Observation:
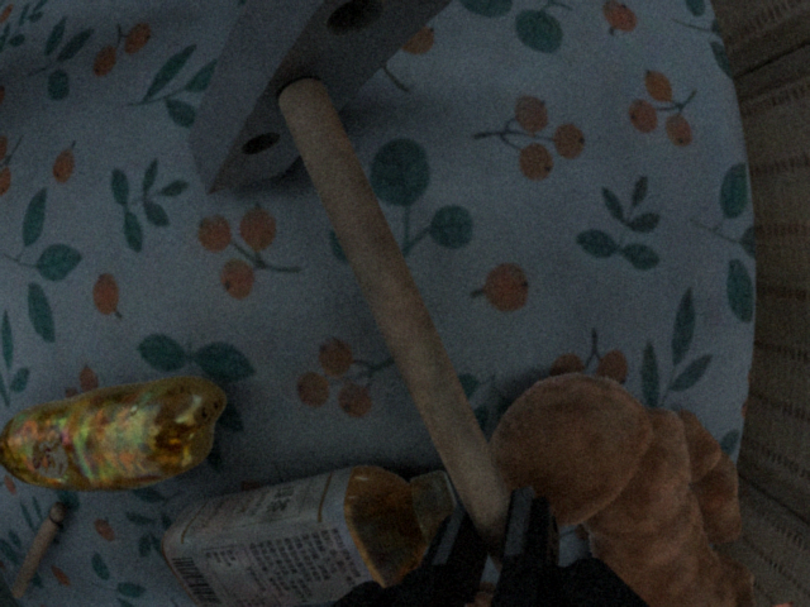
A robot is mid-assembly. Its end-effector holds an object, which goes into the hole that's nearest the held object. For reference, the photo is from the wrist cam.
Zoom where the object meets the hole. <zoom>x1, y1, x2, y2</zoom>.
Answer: <zoom>200, 40, 410, 250</zoom>
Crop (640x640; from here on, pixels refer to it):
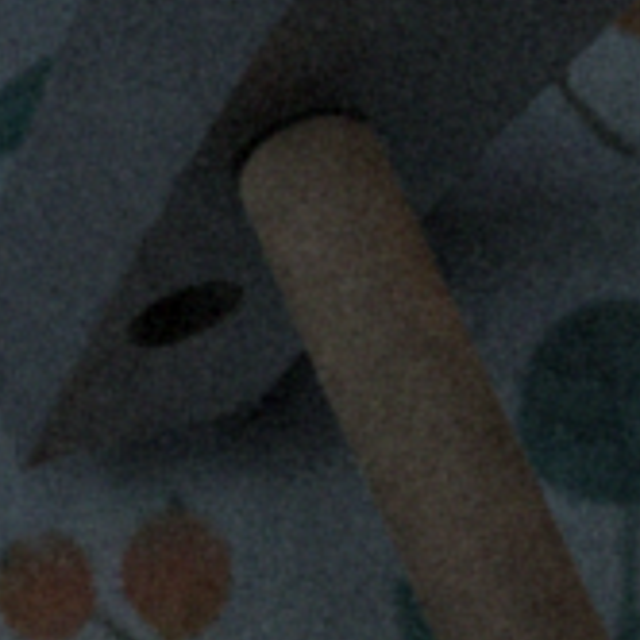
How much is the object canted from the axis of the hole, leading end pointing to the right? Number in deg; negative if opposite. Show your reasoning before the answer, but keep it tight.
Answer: Leading end at [296, 140]
50 mm back along its center line: [474, 533]
If it were straight, that would be at [471, 537]
The difference has a component of 4.7 px to the right
At about 9.76 px/mm, that's 4.7 / 9.76 = 0.5 mm
Its rear end leans asin(0.5 / 50) = 1° that way, so its leading end points to the left
Answer: -1
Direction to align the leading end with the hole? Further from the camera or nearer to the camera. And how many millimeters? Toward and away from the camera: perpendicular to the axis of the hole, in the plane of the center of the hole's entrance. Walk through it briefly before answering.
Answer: Leading end at [296, 140], hole at [298, 151]
Gap along the axis ≈ 1.1 mm
Pushed straight in, it lands at [292, 132]
Its miss has a component of 19.4 px nearer to the camera
Scale that way ≈ 3.95 px/mm
Offset = 19.4 / 3.95 = 4.9 mm
Answer: 4.9 mm further
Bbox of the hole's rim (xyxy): [225, 105, 370, 194]
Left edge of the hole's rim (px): [227, 184]
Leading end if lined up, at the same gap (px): [301, 158]
